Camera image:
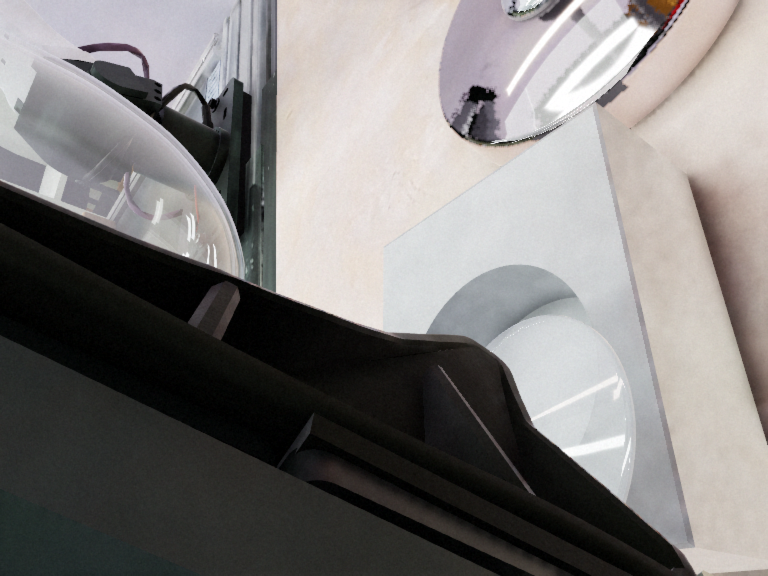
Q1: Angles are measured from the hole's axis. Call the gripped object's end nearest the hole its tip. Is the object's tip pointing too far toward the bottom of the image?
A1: Yes
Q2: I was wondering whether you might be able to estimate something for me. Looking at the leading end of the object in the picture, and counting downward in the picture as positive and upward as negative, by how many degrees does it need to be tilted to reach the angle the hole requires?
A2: -4°
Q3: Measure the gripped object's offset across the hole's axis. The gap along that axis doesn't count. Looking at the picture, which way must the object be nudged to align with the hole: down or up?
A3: Up
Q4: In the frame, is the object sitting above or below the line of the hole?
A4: Below
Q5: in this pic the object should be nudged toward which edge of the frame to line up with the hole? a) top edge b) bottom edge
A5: a
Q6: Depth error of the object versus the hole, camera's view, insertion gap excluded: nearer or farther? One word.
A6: nearer
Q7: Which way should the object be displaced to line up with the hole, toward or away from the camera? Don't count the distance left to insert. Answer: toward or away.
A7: away
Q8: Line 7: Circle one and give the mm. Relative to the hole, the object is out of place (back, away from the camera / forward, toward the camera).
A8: Forward, toward the camera, 27 mm
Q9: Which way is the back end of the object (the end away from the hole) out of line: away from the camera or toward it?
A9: Away from the camera
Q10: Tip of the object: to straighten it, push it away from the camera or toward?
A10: Away
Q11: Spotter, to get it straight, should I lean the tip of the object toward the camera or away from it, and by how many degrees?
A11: Away from the camera, 11°
